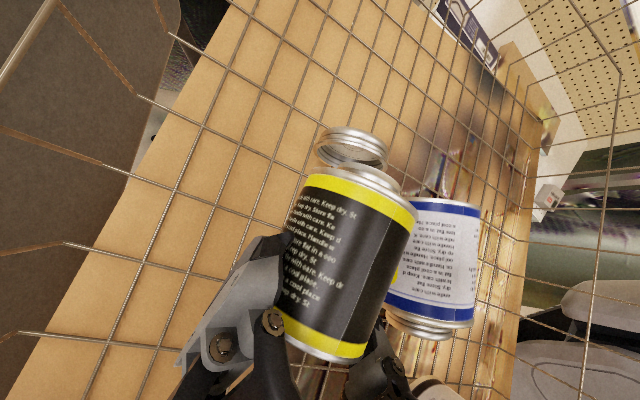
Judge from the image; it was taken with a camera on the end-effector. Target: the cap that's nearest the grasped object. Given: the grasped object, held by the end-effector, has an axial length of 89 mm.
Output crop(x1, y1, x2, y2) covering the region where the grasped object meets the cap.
crop(220, 60, 540, 380)
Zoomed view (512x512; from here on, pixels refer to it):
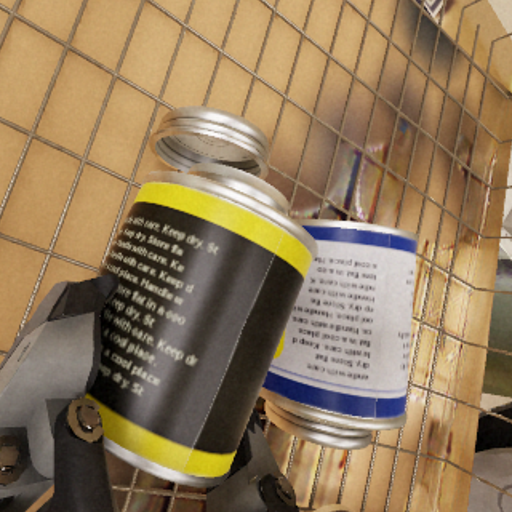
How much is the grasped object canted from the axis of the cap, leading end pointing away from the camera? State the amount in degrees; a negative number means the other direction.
1
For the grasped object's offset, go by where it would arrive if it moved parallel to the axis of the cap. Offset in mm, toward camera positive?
3.7 mm
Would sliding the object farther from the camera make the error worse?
No
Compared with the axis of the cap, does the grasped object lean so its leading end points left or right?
right
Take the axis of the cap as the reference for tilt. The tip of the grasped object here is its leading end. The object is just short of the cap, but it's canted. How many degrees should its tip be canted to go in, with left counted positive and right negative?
+8°
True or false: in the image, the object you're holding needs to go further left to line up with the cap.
True
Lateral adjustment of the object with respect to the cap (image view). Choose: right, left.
Left
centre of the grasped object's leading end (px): (237,190)
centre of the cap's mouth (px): (206,161)
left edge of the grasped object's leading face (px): (189,170)
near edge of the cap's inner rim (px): (209,138)
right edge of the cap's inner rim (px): (260,175)
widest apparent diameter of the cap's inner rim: 110 px
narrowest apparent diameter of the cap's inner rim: 40 px
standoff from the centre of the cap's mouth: 9.7 mm
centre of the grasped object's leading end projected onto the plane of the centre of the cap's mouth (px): (243,167)
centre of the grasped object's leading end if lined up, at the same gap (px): (200,183)
